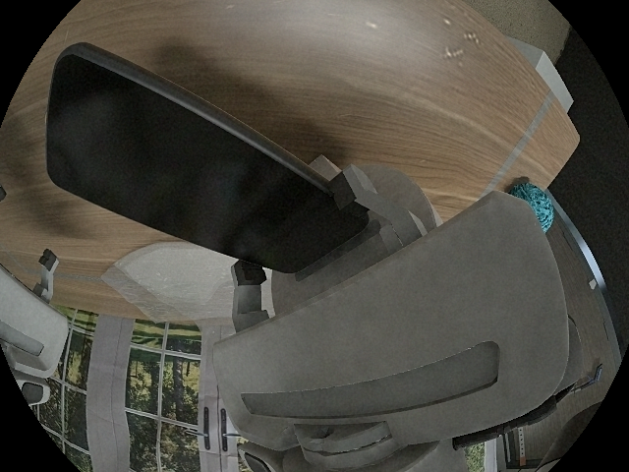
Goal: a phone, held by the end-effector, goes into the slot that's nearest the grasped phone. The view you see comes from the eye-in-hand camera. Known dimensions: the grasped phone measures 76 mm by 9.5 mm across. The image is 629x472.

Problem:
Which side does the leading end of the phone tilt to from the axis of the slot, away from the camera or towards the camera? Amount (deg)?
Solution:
away, 0.8°
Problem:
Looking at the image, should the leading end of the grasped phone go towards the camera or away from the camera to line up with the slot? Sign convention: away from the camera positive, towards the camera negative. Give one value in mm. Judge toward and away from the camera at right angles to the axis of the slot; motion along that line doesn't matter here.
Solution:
-2.3
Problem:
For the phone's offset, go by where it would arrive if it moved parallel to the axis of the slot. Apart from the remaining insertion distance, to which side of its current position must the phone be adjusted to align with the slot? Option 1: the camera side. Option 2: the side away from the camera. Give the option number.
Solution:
1
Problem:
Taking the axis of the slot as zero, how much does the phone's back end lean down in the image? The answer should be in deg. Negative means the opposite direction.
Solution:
0.7
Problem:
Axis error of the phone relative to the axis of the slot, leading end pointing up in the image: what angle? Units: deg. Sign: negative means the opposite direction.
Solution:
0.7
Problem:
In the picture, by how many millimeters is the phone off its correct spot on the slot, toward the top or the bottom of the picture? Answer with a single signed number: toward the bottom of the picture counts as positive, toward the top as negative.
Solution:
-2.6 mm
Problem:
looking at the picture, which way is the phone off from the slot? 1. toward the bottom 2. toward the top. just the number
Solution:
2
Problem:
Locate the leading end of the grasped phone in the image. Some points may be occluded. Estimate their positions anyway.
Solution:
(329, 248)
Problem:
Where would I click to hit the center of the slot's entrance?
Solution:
(332, 254)
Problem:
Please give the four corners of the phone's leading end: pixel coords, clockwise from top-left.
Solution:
(298, 263), (364, 218), (369, 228), (299, 273)
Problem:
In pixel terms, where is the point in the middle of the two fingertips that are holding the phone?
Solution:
(285, 223)
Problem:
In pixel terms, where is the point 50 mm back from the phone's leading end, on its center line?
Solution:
(268, 220)
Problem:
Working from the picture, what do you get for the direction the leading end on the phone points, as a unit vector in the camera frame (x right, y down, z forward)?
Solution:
[0.69, 0.33, 0.64]
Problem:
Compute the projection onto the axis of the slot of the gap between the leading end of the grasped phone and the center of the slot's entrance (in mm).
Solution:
2.8 mm
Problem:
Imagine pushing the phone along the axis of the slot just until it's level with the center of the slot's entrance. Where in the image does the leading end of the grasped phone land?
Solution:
(332, 249)
